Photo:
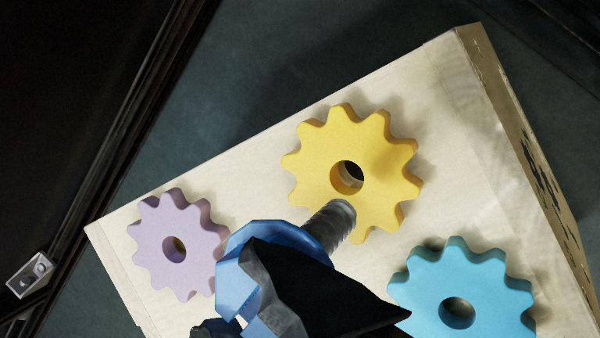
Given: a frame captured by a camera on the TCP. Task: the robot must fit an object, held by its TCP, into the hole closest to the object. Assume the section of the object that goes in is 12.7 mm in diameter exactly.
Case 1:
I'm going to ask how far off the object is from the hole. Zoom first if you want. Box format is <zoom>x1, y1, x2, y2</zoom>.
<zoom>250, 130, 390, 270</zoom>
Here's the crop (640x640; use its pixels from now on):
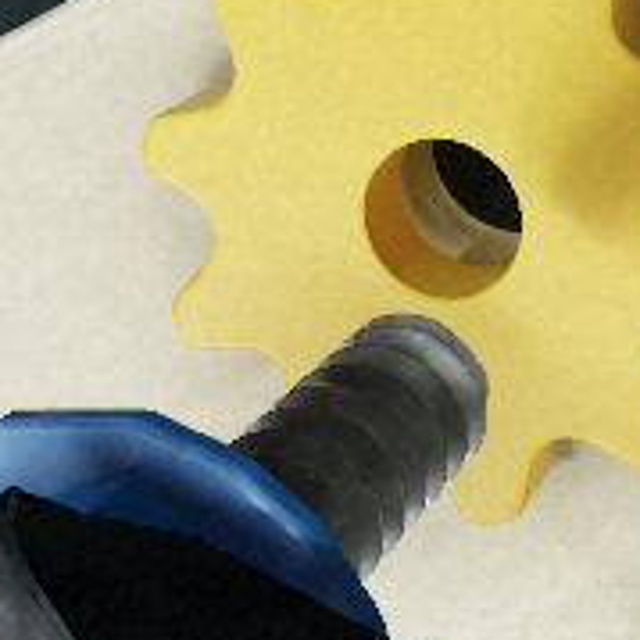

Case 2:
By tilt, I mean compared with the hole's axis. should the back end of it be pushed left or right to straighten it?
right

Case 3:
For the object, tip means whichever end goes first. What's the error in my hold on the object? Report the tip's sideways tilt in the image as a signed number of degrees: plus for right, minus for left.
3°

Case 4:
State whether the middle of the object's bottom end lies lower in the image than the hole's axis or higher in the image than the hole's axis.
lower

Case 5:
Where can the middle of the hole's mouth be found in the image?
(441, 218)

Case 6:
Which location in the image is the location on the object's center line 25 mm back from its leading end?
(283, 512)

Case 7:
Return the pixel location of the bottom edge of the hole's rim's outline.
(439, 297)

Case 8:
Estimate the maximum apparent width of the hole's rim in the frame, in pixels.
166 px

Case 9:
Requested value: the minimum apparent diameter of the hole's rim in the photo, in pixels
150 px

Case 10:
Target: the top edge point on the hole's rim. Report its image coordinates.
(443, 138)

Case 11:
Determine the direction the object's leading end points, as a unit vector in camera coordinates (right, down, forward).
[0.43, -0.29, 0.86]

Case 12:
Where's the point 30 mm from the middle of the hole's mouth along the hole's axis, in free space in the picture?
(310, 337)

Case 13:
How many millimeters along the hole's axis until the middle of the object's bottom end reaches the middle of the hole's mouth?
18 mm

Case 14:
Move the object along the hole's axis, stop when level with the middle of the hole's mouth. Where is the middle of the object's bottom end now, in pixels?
(488, 302)

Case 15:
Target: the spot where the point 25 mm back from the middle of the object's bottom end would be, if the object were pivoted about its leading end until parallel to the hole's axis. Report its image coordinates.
(300, 504)

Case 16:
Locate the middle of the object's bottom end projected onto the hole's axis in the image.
(368, 284)
